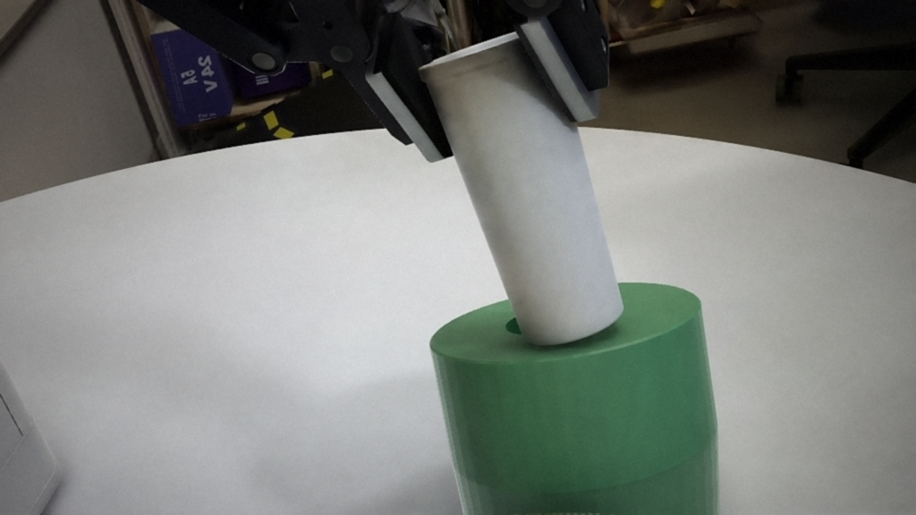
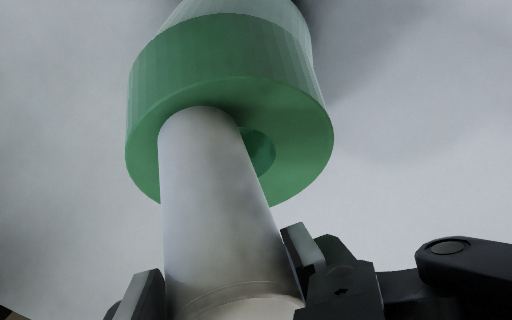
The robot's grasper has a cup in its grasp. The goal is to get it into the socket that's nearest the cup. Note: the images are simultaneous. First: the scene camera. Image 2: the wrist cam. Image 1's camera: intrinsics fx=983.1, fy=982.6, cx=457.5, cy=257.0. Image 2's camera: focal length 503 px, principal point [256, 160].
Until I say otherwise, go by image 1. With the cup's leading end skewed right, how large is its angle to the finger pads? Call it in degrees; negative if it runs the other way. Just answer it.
1

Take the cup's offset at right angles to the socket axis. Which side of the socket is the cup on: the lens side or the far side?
the lens side

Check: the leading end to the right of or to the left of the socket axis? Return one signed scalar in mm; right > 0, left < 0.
2.8

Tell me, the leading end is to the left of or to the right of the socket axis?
Right

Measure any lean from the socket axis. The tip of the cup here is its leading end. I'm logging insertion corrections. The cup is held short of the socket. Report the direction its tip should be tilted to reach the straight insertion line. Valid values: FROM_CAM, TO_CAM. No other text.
TO_CAM

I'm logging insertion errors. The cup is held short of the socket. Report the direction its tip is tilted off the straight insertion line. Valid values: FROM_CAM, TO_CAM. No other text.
FROM_CAM
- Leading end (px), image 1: [573, 322]
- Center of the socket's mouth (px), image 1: [562, 317]
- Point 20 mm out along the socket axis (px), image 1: [551, 251]
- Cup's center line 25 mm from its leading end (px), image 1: [546, 238]
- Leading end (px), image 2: [198, 138]
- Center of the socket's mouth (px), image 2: [232, 158]
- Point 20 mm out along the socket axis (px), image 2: [238, 200]
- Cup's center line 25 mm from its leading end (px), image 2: [209, 187]
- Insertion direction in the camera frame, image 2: [-0.14, -0.75, 0.64]
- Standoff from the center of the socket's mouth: 3.2 mm
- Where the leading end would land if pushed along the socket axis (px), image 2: [198, 132]
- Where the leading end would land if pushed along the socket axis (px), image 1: [575, 333]

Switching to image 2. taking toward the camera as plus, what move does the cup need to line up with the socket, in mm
-16.4 mm

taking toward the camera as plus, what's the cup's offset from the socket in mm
+16.4 mm
